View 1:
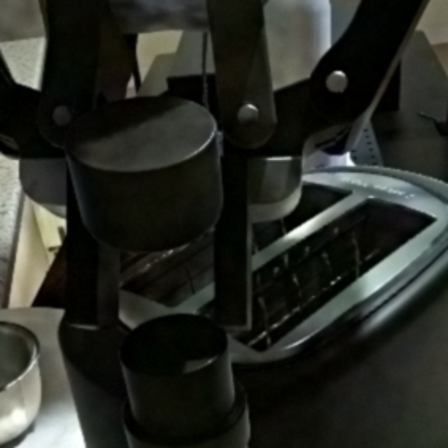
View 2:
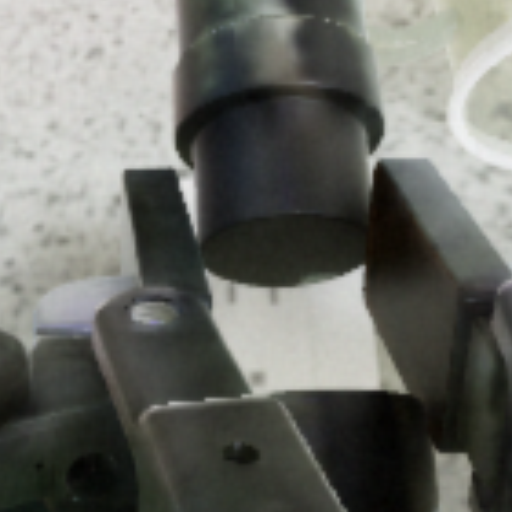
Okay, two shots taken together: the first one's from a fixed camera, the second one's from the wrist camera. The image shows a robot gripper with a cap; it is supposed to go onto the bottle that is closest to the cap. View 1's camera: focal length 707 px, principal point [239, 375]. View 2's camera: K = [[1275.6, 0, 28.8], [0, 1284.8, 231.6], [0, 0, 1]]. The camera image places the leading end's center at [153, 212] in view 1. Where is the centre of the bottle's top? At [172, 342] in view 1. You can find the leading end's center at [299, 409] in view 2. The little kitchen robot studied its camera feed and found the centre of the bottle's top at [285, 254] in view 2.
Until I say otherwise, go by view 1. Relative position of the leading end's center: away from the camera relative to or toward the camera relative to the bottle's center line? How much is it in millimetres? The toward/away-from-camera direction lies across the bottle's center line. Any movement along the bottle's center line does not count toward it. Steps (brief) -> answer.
View 1: leading end at [153, 212], bottle at [172, 342]
View 2: leading end at [299, 409], bottle at [285, 254]
Let g be the gap along the axis, d the offset away from view 1's camera, and s the offset to the right in view 1
s ≈ 0.9 mm
In view 1 it looks 28.3 mm out along the axis: 0.82 g + 0.57 d = 28.3
In view 2 it looks 18.7 mm out along the axis: 0.91 g - 0.41 d - 0.02 s = 18.7
Solving: g = 26.1 mm, d = 12.2 mm
=> away, 12.2 mm
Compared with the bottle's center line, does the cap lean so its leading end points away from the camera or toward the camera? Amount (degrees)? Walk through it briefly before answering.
If it were straight, the cap would be seen about 65° from end-on
It's seen about 56° from end-on
Its back end leans 65 - 56 = 9° toward the camera, so its leading end points away from the camera
=> away, 9 deg
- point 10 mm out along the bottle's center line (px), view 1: [166, 305]
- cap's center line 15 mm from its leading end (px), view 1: [143, 149]
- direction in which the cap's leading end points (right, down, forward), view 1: [0.05, 0.68, 0.73]
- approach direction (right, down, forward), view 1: [0.09, 0.78, 0.62]
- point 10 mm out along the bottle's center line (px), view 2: [290, 321]
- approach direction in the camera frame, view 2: [0.02, -0.90, 0.43]
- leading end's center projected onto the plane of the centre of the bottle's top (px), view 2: [285, 215]
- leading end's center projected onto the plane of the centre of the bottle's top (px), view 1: [171, 313]
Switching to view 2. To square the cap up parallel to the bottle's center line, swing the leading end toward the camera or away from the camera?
away
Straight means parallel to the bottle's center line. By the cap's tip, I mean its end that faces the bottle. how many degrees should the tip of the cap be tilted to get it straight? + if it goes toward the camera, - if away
-9°
